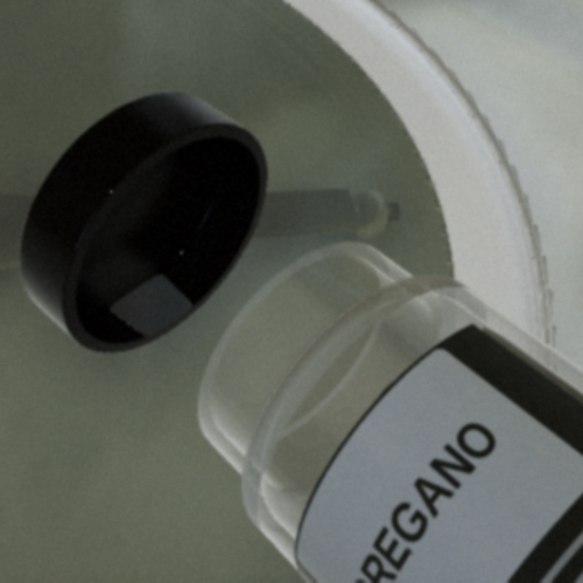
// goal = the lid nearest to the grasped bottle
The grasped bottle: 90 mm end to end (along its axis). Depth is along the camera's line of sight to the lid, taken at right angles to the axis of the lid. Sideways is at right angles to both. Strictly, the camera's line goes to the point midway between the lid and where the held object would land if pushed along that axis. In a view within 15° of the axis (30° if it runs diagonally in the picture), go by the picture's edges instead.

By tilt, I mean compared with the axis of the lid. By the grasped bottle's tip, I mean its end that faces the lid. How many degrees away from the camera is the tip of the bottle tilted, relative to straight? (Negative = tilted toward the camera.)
10°

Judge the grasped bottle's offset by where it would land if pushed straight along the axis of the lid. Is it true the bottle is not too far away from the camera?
Yes

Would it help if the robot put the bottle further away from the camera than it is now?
Yes
